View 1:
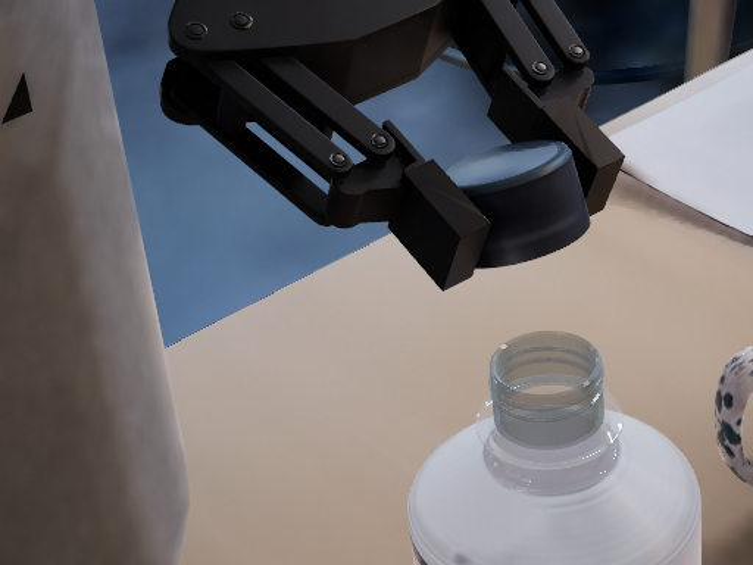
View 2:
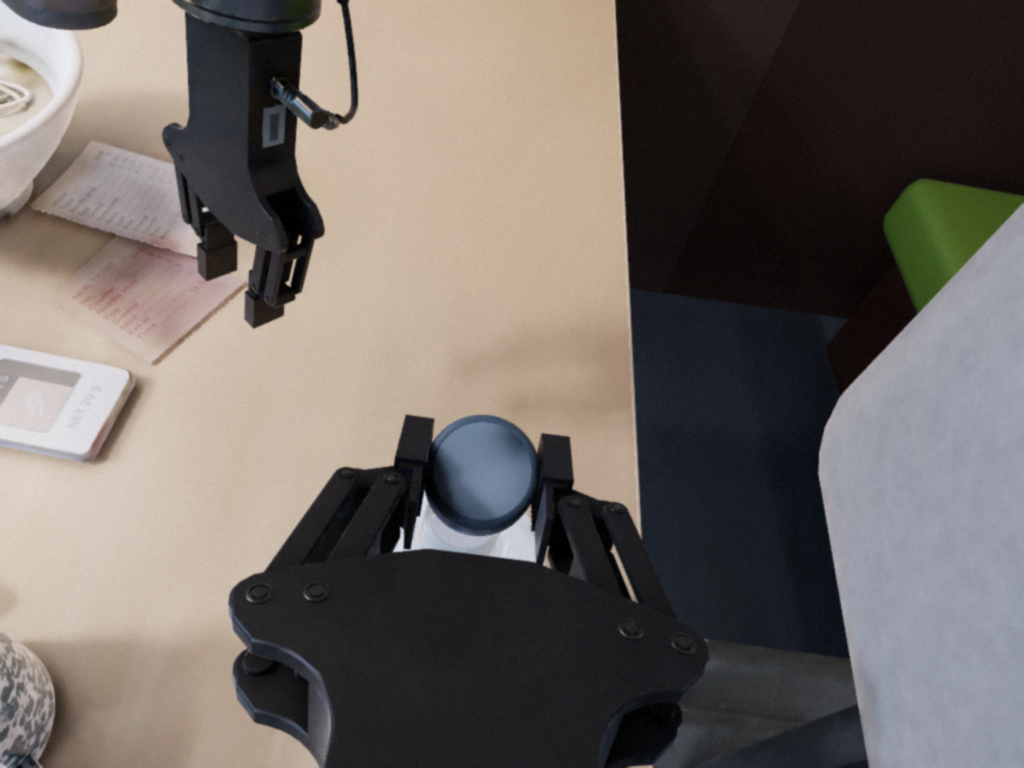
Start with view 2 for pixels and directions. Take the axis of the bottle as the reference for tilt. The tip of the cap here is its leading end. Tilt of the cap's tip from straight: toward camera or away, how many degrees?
Away, 18.5°
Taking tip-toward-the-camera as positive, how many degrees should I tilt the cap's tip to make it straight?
18.5 degrees
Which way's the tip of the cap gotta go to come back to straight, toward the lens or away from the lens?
Toward
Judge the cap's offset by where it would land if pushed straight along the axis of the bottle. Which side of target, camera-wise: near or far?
Near.
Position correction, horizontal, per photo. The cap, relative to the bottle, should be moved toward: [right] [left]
Left
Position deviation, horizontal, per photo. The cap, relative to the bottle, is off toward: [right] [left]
Right
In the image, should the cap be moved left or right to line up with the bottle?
Left
